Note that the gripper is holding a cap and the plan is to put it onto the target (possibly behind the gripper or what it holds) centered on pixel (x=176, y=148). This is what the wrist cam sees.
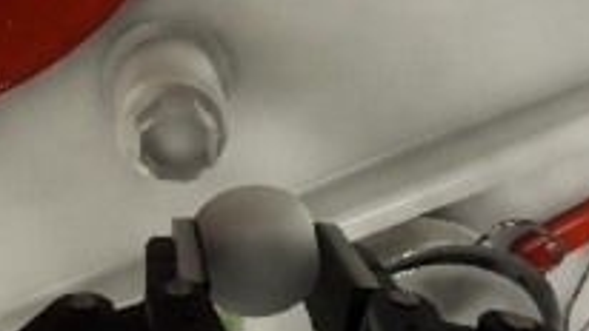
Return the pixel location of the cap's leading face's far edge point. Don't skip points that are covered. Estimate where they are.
[261, 282]
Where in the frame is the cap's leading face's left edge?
[190, 249]
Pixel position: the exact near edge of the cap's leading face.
[238, 186]
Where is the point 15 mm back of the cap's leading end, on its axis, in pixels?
[258, 274]
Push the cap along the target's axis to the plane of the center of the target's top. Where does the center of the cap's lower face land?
[231, 181]
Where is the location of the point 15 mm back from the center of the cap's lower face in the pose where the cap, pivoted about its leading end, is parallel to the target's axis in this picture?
[261, 268]
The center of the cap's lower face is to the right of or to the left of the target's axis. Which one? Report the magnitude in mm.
right, 13.6 mm
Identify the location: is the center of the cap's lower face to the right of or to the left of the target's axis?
right
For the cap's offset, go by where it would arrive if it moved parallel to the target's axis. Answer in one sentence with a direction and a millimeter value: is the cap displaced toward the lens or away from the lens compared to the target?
It is displaced 15.4 mm away from the lens.
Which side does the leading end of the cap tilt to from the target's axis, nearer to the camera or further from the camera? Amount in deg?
nearer, 6°
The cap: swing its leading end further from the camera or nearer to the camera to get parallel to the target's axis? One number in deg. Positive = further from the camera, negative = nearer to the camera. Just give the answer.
+6
